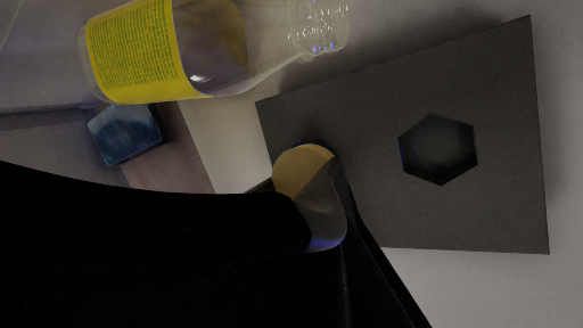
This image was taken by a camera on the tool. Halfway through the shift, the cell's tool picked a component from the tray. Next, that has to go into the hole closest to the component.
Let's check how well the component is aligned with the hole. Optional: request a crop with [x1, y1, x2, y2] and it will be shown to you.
[240, 80, 380, 220]
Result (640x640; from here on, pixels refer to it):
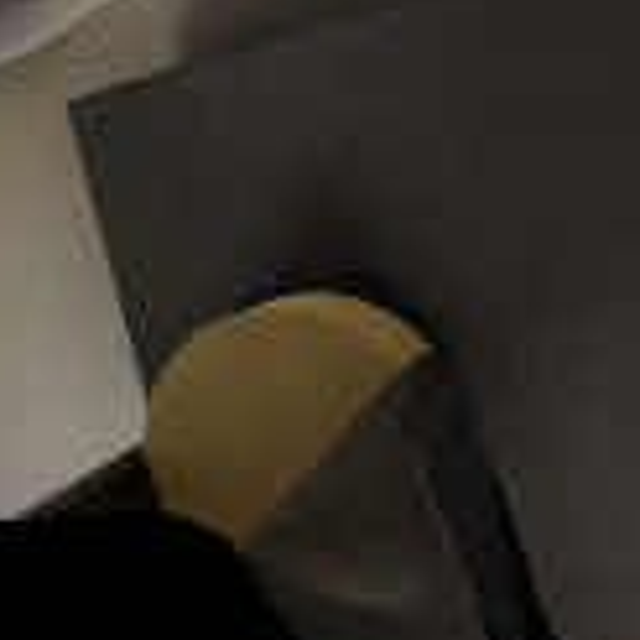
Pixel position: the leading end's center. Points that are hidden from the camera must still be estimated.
(321, 435)
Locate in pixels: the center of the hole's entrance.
(331, 397)
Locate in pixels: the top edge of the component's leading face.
(330, 293)
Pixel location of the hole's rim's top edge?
(334, 263)
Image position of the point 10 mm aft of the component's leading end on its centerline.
(293, 455)
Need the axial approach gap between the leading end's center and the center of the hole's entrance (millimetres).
12.3 mm
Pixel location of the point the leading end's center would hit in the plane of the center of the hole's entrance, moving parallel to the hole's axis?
(363, 403)
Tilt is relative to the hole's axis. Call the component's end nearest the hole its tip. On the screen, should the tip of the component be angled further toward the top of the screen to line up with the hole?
Yes
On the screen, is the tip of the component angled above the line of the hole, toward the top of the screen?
No
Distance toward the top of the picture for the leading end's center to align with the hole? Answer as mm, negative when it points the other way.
+0.1
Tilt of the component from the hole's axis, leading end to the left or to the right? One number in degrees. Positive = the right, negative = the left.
-7
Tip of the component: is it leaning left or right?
Left.
